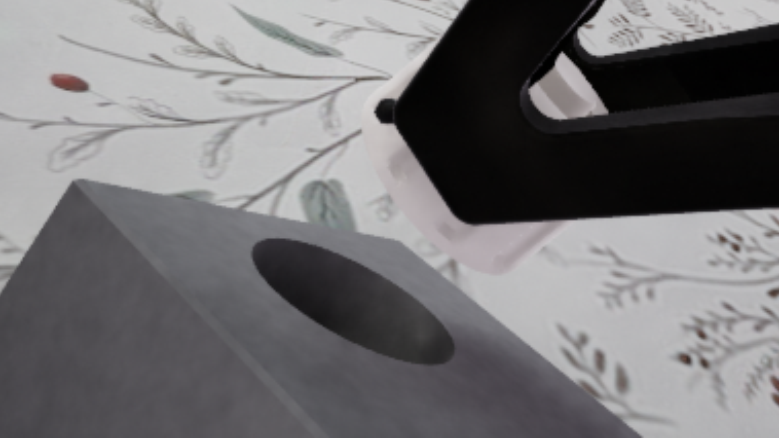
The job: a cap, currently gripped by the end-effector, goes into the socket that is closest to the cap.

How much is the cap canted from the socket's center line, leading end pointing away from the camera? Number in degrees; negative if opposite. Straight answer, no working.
18.5
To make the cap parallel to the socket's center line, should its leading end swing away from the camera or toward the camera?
toward
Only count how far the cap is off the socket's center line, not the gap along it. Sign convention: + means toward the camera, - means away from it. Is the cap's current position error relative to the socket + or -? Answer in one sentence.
The error is +.
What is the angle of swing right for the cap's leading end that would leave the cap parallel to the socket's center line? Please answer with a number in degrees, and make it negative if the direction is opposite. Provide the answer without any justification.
17.6
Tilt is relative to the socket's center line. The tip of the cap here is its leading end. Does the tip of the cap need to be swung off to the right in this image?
Yes.
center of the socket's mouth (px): (357, 298)
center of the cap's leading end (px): (447, 178)
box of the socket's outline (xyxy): [252, 238, 454, 365]
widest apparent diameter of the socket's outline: 228 px
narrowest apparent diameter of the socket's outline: 73 px
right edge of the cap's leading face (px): (522, 257)
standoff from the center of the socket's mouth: 19.5 mm
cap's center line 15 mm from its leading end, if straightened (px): (509, 76)
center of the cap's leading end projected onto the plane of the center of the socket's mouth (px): (365, 314)
